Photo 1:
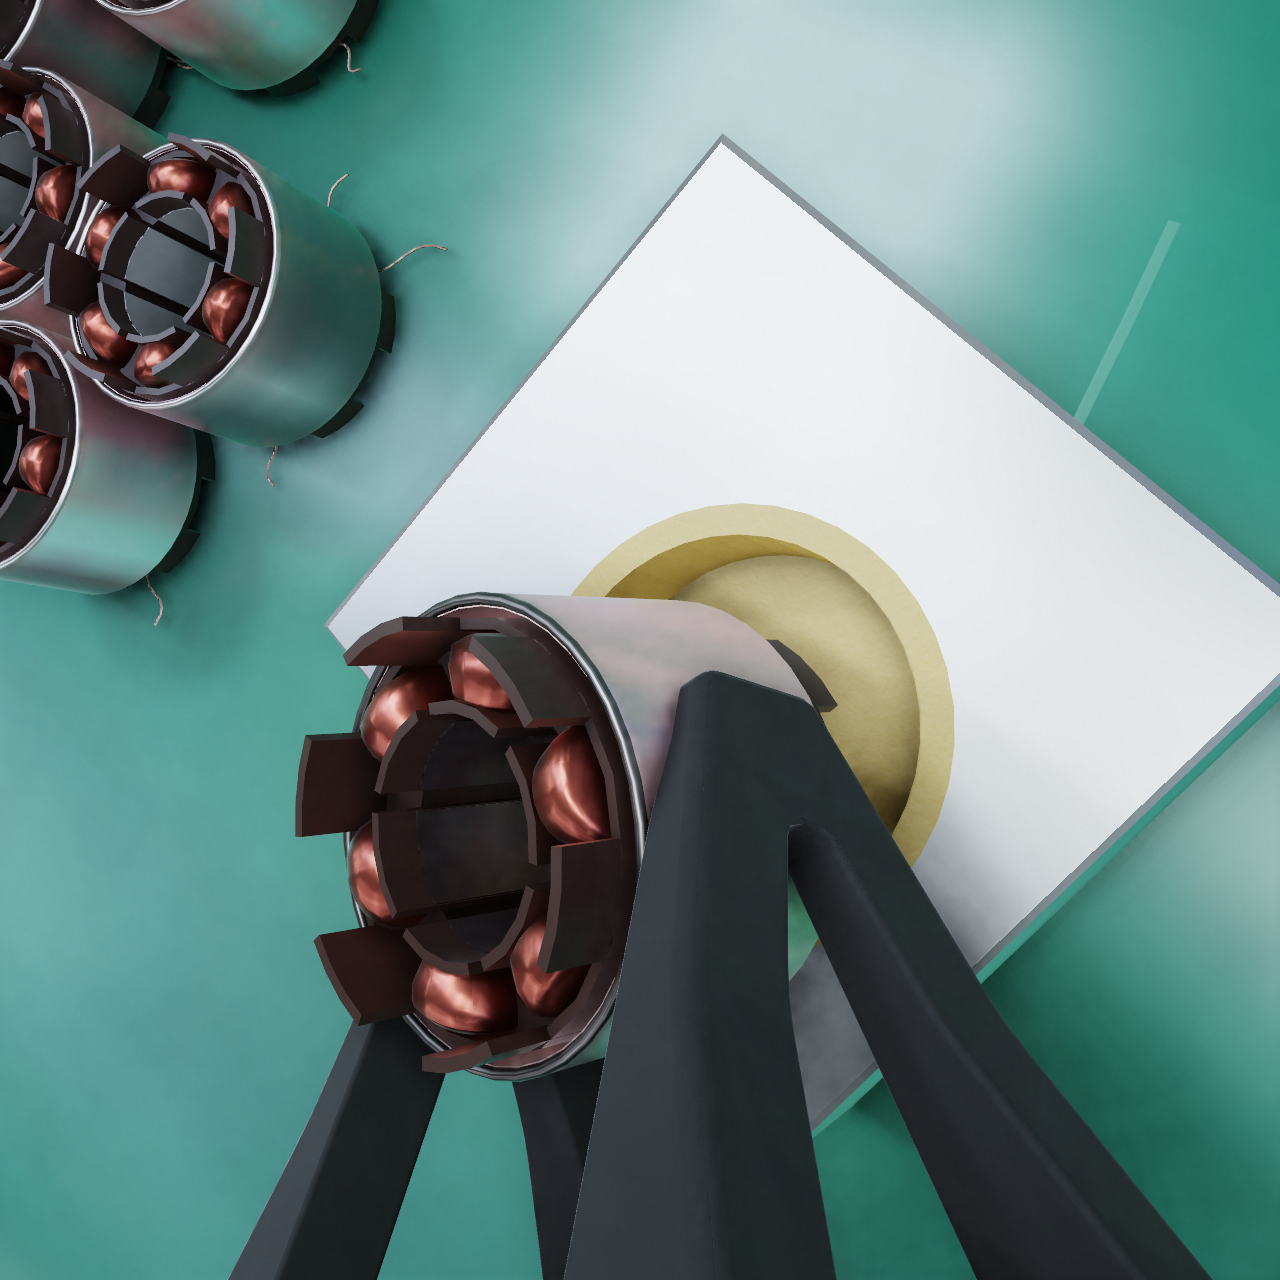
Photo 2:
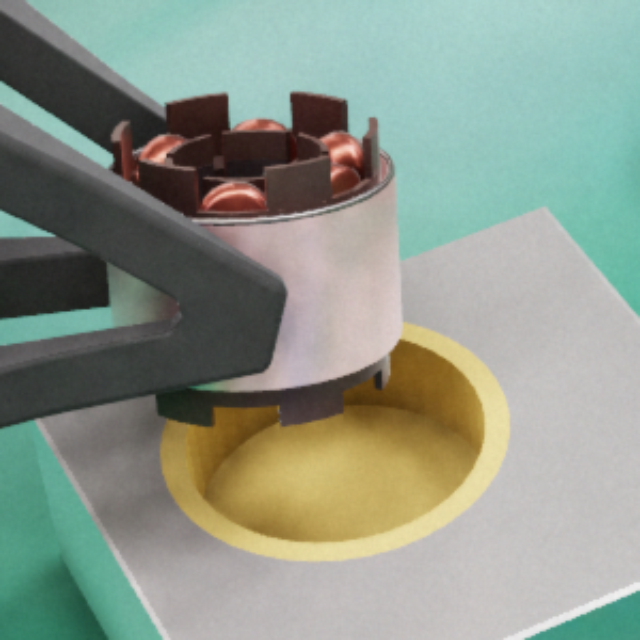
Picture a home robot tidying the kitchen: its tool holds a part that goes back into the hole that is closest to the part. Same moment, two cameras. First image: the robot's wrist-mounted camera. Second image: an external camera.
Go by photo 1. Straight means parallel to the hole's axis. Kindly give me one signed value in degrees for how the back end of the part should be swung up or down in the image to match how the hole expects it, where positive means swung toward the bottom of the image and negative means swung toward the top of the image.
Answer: -4.9°
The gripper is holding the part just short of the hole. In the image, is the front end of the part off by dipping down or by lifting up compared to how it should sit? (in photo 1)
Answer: up
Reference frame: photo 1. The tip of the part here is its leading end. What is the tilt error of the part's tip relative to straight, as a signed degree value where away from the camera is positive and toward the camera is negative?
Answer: -20.1°
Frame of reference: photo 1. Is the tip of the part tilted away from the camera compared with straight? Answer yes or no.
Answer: no
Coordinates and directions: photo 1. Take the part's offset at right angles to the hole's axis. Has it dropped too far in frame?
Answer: Yes
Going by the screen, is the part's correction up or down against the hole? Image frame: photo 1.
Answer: The correction is up on the screen.
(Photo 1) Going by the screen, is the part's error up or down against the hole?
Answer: The error is down on the screen.
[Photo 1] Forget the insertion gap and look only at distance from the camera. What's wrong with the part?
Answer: Too close to the camera.
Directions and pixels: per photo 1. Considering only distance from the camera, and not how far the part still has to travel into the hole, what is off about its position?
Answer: It is too close to the camera
